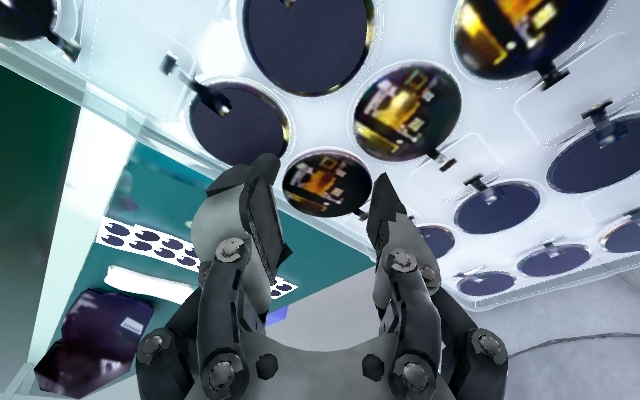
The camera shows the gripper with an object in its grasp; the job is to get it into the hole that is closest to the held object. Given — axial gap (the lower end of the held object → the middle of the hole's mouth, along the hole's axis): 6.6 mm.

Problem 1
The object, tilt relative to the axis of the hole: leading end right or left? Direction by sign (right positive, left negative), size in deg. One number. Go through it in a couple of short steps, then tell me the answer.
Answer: Leading end at (326, 185)
10 mm back along its center line: (327, 199)
If it were straight, that would be at (326, 199)
The difference has a component of 0.3 px right
At about 2.05 px/mm, that's 0.3 / 2.05 = 0.1 mm
Its rear end leans asin(0.1 / 10) = 1° that way, so its leading end points left
=> -1
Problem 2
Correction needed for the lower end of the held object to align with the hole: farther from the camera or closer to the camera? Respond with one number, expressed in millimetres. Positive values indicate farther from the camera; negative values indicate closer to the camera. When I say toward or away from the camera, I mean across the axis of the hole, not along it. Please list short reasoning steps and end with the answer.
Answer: Leading end at (326, 185), hole at (326, 185)
Gap along the axis ≈ 6.6 mm
Pushed straight in, it lands at (326, 177)
Its miss has a component of 8.5 px closer to the camera
Scale that way ≈ 1.37 px/mm
Offset = 8.5 / 1.37 = 6.2 mm
=> 6.2
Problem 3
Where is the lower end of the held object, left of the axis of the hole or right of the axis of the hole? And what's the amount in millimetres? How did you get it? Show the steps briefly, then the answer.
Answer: Leading end at (326, 185), hole at (326, 185)
Gap along the axis ≈ 6.6 mm
Pushed straight in, it lands at (326, 177)
Its miss has a component of 0.1 px right
Scale that way ≈ 1.85 px/mm
Offset = 0.1 / 1.85 = 0.1 mm
=> 0.1 mm right
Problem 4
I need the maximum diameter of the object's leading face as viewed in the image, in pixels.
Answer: 90
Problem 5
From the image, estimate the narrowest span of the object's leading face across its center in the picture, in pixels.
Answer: 65
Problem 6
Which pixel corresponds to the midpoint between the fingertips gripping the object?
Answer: (326, 185)
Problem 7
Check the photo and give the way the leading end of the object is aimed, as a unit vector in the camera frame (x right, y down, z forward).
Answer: [0.01, -0.73, 0.68]
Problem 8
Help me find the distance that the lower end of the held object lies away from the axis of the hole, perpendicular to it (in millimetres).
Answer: 6.2
